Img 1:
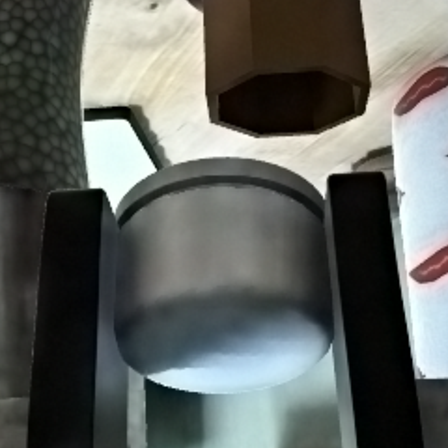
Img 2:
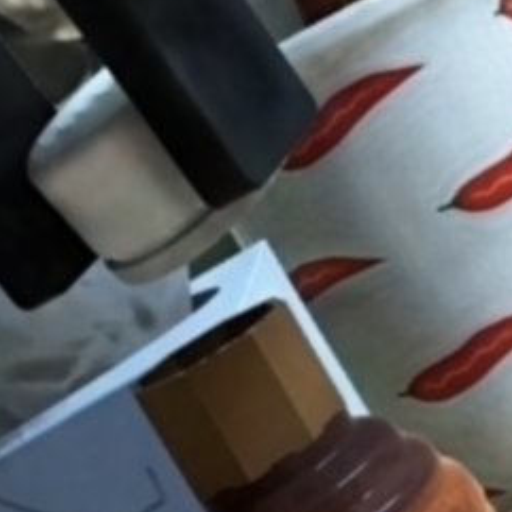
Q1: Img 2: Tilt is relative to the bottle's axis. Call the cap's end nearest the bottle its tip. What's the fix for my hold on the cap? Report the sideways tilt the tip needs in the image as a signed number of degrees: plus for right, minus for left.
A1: -13°
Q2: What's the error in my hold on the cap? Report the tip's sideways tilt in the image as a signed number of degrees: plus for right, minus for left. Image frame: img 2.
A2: 13°
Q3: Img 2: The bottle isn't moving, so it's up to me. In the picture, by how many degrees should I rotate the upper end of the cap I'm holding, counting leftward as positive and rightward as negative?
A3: -13°
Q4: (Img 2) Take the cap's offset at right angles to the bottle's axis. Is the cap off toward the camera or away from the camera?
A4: toward the camera
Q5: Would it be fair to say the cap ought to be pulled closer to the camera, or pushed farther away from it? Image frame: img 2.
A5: pushed
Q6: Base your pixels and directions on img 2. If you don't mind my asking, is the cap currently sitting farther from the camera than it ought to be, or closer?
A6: closer
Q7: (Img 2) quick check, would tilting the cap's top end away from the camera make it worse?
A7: no
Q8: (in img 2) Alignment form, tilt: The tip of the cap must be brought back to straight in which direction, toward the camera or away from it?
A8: The tip must be brought back 15° toward the camera.
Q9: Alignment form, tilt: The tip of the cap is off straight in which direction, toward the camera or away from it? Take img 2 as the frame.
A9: The tip is off straight by 15° away from the camera.
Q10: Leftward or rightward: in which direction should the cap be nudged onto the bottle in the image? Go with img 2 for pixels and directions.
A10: Leftward
